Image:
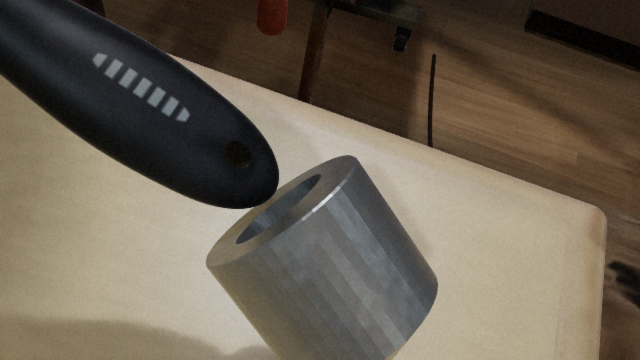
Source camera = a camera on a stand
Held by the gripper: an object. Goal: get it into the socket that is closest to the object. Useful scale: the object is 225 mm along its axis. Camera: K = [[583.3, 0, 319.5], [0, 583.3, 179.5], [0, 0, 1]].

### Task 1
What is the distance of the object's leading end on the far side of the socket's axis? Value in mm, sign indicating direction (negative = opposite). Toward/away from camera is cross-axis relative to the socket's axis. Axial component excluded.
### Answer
+9
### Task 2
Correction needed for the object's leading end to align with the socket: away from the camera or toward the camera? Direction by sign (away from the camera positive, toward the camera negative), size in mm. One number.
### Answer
-9
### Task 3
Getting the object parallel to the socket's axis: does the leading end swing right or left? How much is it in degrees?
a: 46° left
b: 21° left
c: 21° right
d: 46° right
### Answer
b
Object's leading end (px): x=274, y=192
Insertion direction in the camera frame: [0.56, 0.80, 0.21]
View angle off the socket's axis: 78°
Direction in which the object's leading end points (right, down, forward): [0.81, 0.54, 0.25]
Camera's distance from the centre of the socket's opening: 14.5 cm
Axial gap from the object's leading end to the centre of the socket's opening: 2 mm
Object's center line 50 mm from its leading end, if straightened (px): x=157, y=29
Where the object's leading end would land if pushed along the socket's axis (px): x=279, y=198
